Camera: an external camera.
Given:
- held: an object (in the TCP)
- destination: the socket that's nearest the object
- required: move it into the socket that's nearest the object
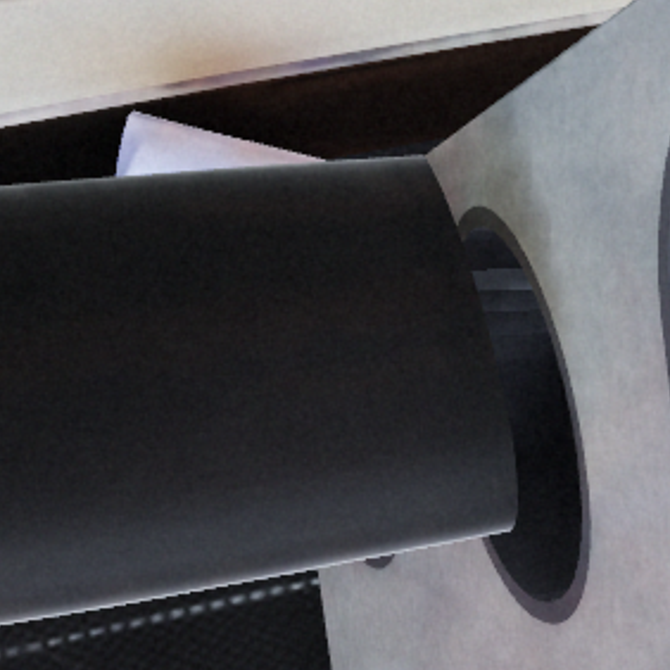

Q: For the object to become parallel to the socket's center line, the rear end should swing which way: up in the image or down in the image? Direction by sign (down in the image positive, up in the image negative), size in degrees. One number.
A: -4
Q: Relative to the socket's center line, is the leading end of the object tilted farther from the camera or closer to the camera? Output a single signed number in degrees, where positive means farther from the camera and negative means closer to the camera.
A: -14
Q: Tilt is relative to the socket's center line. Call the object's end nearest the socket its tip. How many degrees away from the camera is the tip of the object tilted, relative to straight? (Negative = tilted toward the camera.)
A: -14°
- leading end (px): [472, 343]
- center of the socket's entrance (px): [509, 414]
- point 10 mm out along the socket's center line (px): [429, 421]
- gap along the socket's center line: 4.8 mm
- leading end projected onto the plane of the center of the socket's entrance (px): [510, 341]
